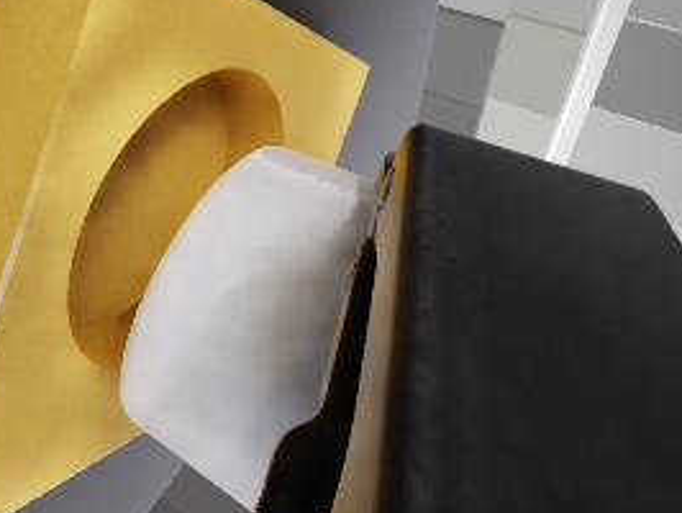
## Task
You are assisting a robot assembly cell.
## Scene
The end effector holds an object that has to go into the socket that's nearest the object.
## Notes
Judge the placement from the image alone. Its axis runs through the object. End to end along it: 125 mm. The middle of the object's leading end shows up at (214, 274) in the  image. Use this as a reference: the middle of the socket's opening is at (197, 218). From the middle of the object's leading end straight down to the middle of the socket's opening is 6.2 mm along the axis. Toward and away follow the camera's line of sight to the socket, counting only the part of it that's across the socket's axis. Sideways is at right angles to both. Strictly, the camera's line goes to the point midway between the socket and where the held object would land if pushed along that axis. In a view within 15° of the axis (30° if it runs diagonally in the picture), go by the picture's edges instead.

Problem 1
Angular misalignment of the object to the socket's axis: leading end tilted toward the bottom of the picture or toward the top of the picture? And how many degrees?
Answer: 0 degrees
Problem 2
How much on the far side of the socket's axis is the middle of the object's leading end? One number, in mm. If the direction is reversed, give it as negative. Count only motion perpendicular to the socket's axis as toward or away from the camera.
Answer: 9.4
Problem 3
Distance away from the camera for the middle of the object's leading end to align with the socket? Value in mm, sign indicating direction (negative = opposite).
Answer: -9.4
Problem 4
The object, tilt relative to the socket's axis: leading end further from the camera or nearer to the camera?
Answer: nearer
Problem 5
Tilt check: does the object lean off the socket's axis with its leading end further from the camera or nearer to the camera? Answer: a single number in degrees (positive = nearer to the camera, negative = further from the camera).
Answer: 7
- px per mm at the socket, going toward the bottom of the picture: 4.3
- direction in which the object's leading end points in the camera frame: [-0.88, -0.38, 0.29]
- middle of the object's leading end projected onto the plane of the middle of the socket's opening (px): (193, 263)
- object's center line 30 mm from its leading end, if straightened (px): (322, 333)
